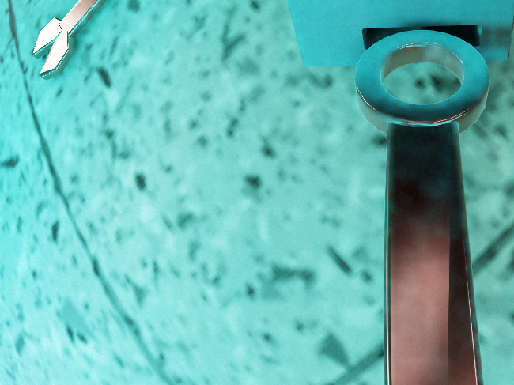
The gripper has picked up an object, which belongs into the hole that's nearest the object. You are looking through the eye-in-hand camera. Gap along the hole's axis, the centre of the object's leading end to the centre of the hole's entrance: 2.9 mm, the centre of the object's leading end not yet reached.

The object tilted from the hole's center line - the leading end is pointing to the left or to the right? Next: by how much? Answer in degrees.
Right, 1°
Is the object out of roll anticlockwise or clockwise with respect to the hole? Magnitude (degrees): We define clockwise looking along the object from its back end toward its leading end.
Clockwise, 2°
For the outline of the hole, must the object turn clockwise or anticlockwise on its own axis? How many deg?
Anticlockwise, 2°
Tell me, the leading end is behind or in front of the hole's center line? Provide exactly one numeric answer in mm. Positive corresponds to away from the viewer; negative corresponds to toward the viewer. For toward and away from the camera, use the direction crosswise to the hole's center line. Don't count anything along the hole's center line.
-2
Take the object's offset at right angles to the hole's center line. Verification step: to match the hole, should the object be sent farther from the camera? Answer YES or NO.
YES
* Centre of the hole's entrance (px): (422,37)
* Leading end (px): (421,38)
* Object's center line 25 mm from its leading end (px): (422,110)
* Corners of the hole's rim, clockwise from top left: (361,28), (482,24), (480,46), (364,49)
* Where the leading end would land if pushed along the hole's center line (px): (421,31)
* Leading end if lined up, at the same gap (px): (422,44)
